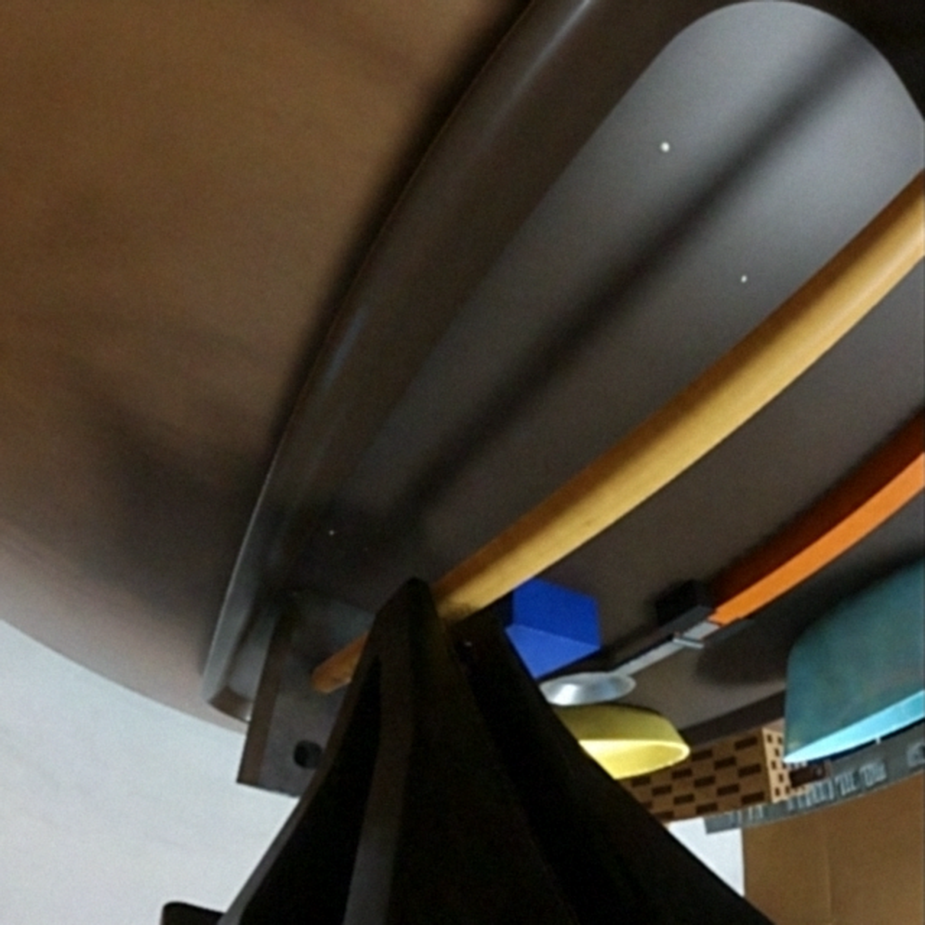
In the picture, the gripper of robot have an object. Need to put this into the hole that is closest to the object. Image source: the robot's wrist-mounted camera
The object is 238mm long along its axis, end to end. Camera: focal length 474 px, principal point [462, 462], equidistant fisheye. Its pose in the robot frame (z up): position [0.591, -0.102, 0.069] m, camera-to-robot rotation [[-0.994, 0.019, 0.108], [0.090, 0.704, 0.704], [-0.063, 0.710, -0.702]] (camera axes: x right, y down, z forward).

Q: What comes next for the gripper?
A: Move the object 0.7 mm to the right and 3.3 mm toward the top of the picture. Then slide it straight in.

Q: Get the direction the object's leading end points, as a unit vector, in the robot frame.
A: [0.64, 0.77, 0.01]

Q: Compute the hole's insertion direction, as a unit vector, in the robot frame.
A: [0.63, 0.78, 0.00]

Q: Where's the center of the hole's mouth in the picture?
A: [324, 671]

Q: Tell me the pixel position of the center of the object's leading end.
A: [321, 680]

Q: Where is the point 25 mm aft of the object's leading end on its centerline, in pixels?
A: [355, 660]

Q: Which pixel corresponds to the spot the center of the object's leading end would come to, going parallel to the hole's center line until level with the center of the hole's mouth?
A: [320, 681]
